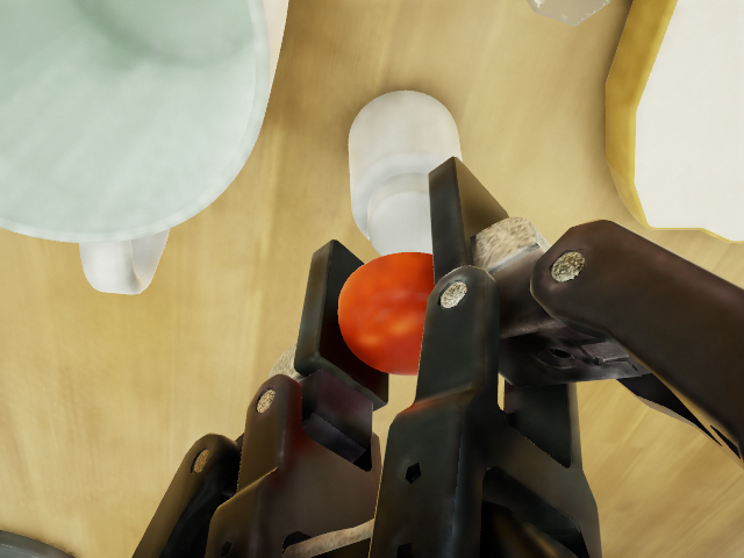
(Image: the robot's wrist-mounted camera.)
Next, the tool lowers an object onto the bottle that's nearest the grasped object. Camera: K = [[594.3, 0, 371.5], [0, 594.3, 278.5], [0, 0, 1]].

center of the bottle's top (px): (411, 230)
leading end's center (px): (409, 304)
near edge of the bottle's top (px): (408, 191)
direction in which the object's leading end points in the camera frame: [0.03, -0.69, 0.73]
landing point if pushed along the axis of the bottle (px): (403, 228)
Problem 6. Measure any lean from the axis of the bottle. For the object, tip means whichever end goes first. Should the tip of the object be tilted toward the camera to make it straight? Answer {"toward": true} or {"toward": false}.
{"toward": false}
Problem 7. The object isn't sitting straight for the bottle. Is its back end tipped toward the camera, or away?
Away
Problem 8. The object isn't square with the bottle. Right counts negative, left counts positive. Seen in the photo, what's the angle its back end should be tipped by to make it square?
-3°
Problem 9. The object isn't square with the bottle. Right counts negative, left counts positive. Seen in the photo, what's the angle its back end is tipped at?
3°
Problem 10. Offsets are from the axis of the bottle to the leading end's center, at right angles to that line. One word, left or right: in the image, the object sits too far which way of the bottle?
left
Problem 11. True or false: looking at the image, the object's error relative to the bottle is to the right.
False
